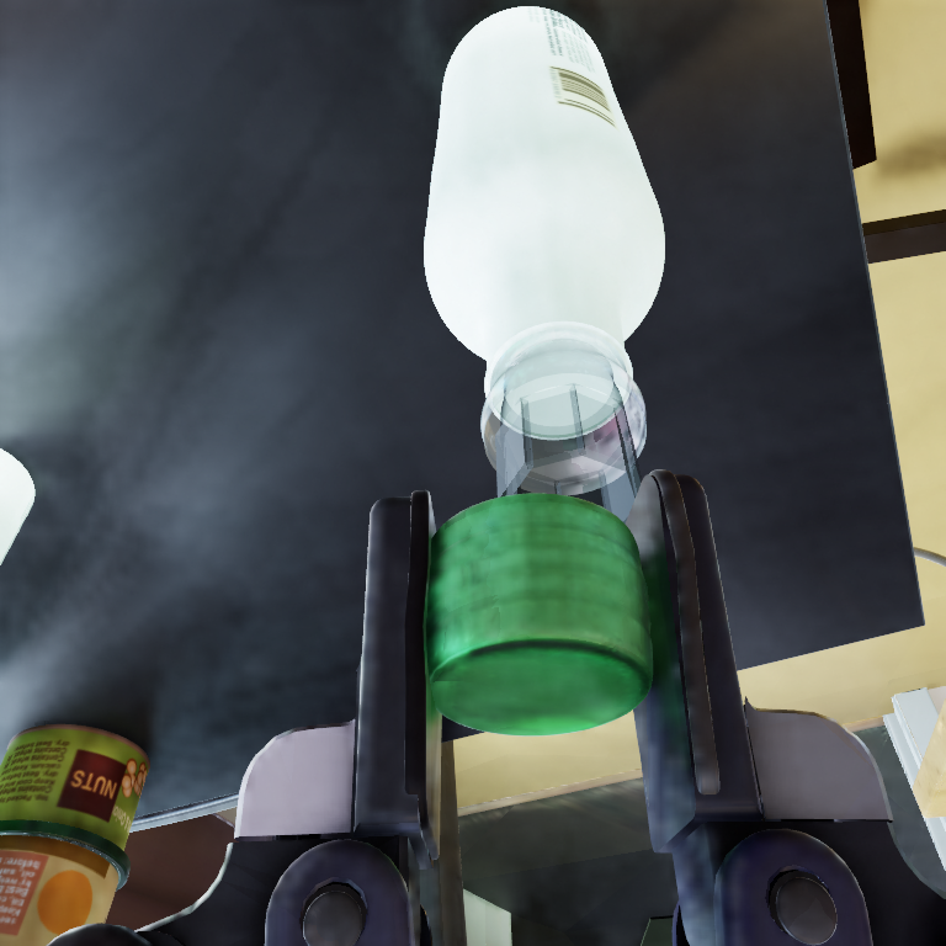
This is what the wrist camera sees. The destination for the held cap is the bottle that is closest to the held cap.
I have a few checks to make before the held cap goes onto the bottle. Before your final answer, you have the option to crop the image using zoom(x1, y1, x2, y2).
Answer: zoom(250, 300, 750, 800)
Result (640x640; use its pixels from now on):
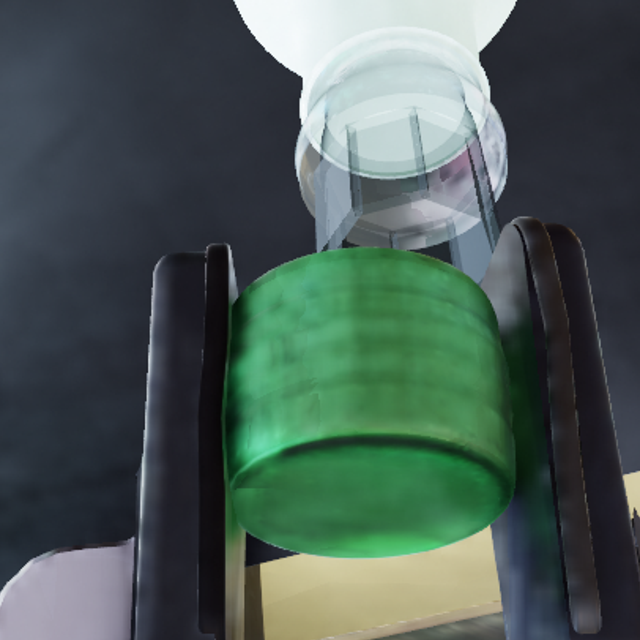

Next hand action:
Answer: Tilt the held cap's rear end 6° toward the viewer, pivoting on its leading end. Move the held cap 6 mm to the right and 10 mm away from the viewer. Then push it straight on.

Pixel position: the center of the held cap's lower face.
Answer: (358, 326)

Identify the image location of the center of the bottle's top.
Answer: (413, 261)

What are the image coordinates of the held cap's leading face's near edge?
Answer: (345, 240)

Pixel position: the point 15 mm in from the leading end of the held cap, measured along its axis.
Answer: (366, 475)

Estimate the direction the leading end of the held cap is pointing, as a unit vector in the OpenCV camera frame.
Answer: [0.00, -0.77, 0.64]

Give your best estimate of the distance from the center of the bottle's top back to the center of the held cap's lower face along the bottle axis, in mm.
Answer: 17 mm

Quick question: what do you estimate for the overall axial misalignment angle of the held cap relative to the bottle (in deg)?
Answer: 6°
